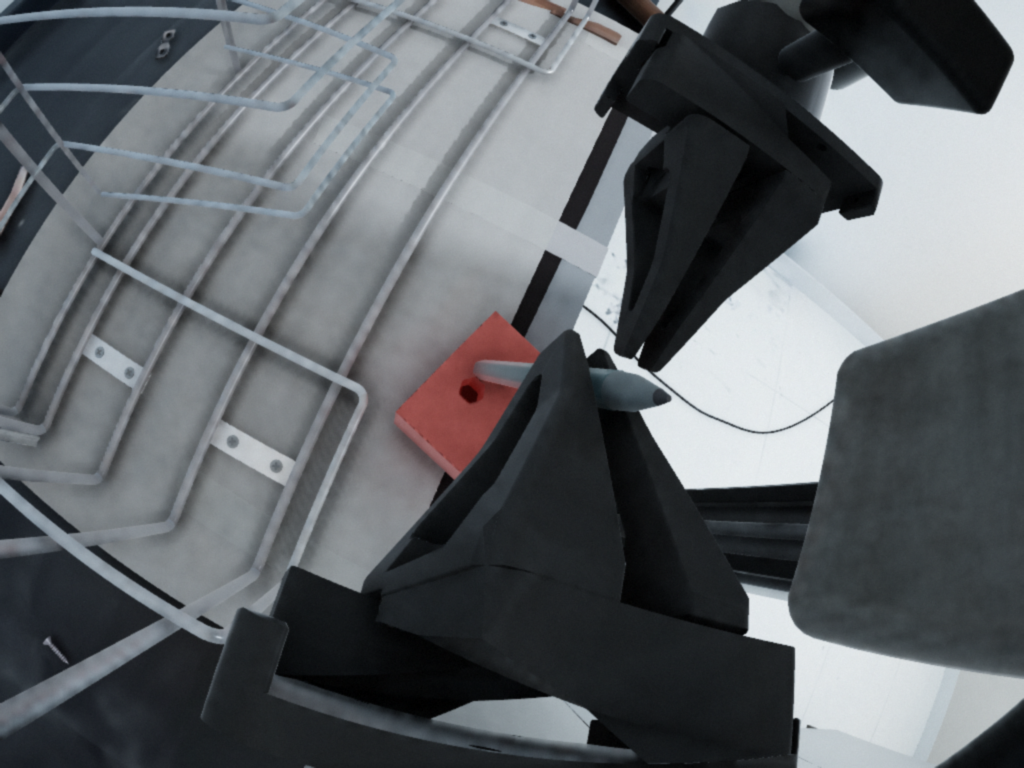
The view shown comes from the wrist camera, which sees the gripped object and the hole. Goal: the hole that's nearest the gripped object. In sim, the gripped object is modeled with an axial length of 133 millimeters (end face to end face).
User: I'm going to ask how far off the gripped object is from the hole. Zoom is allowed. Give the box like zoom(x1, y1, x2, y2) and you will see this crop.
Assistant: zoom(410, 310, 520, 420)
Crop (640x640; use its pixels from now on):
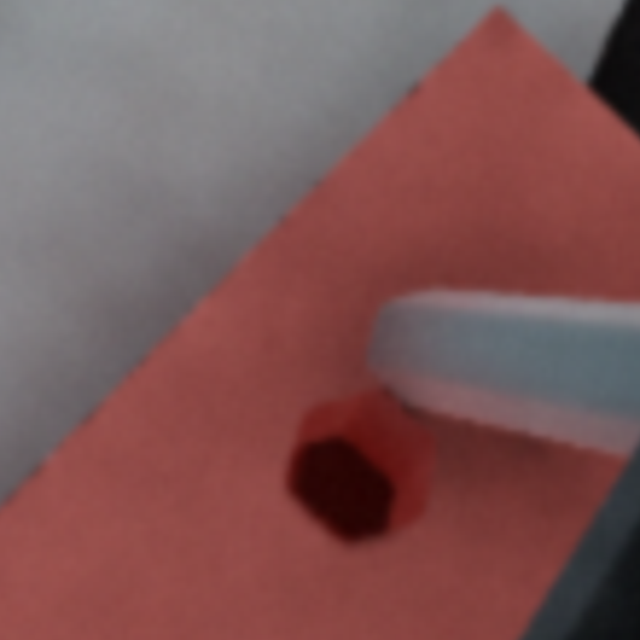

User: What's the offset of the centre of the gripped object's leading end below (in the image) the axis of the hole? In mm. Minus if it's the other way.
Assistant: -8.5

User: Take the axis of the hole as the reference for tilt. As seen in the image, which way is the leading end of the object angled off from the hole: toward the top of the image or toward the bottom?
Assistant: top

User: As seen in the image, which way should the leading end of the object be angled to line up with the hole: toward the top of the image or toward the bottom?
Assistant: bottom

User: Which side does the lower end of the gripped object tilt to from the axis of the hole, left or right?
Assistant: Left

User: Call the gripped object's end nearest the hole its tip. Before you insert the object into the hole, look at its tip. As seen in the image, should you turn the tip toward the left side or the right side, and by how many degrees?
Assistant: The right side, 4 degrees

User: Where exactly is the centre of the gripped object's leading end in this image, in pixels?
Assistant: [420, 346]

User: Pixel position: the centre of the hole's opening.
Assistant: [362, 465]

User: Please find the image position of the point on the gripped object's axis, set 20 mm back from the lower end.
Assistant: [494, 358]

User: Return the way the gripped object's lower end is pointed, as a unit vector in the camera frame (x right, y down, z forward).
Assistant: [-0.31, -0.07, 0.95]

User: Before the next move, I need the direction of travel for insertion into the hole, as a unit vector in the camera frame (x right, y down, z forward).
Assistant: [-0.25, 0.20, 0.95]

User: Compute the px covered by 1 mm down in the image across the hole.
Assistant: 13.2

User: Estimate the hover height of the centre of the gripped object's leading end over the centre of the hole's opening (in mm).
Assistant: 3.5

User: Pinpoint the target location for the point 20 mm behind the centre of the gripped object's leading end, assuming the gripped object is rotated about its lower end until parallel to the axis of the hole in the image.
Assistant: [478, 278]

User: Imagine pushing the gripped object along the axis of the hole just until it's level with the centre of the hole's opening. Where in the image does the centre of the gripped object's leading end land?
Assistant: [411, 357]
